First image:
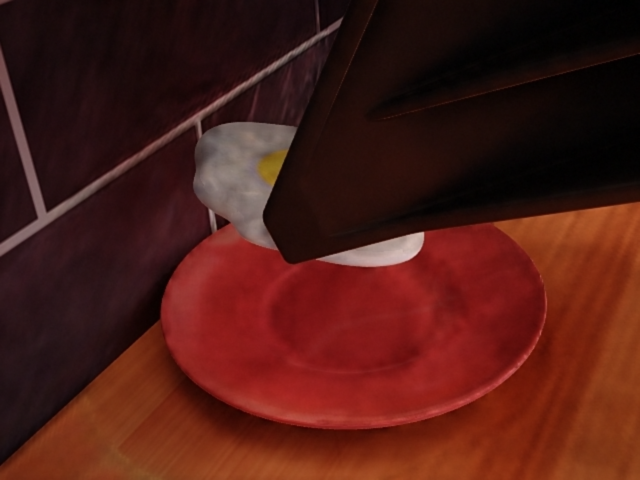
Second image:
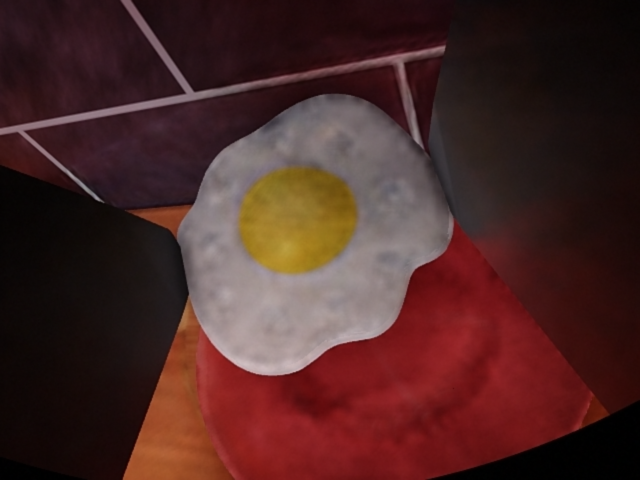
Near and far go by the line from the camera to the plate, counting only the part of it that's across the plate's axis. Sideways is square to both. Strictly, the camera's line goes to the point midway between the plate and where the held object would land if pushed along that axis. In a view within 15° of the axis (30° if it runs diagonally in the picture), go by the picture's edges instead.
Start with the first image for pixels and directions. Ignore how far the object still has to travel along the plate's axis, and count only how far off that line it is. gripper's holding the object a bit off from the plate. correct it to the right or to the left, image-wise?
to the right
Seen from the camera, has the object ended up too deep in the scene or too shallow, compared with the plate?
Too shallow
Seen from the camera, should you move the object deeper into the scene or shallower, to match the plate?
Deeper
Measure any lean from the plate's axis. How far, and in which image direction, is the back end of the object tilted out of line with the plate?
17° to the right
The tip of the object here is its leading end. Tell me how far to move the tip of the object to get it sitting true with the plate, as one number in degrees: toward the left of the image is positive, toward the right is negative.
-17°
